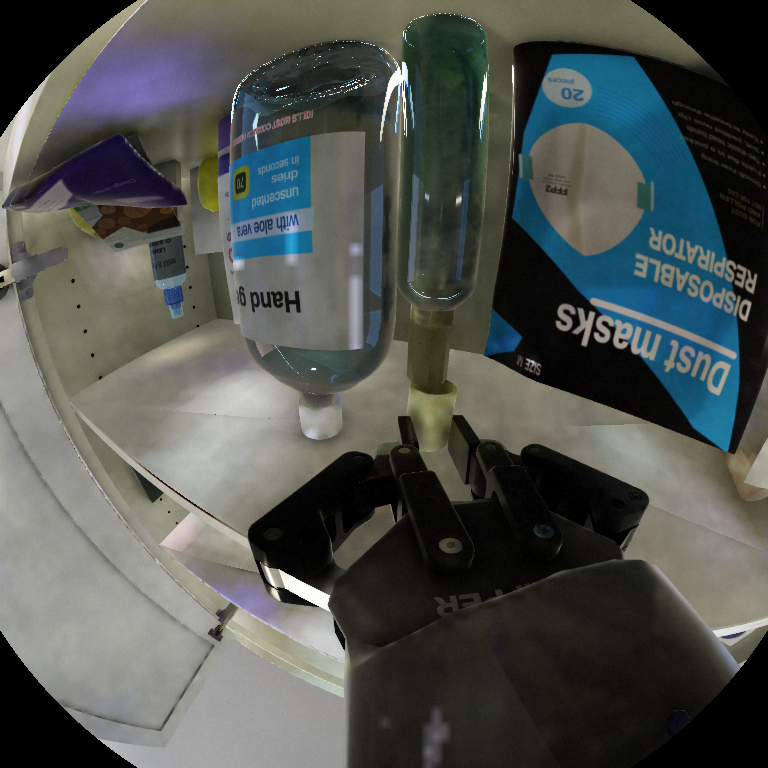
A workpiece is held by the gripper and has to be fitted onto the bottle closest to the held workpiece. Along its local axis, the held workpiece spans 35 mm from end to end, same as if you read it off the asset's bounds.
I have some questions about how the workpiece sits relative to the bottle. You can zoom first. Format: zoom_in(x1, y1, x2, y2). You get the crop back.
zoom_in(390, 350, 500, 460)
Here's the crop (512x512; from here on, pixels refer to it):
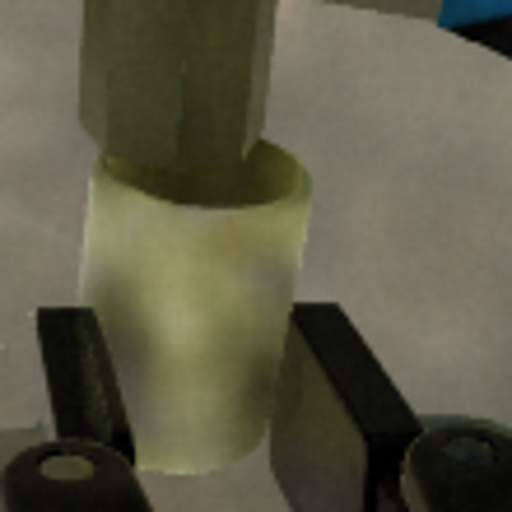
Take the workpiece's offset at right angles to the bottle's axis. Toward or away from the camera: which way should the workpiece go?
Away from the camera
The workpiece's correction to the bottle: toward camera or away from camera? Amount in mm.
Away from camera, 2.6 mm.
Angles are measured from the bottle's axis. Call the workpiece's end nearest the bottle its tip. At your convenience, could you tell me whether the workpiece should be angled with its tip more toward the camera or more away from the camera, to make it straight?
Toward
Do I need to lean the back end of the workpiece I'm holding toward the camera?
No.
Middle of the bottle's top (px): (171, 125)
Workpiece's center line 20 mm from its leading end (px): (186, 318)
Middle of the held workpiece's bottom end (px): (204, 163)
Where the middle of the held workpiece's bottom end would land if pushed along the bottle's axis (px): (206, 139)
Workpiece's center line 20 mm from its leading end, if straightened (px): (189, 310)
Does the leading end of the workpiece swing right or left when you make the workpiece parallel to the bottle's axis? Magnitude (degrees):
1° left
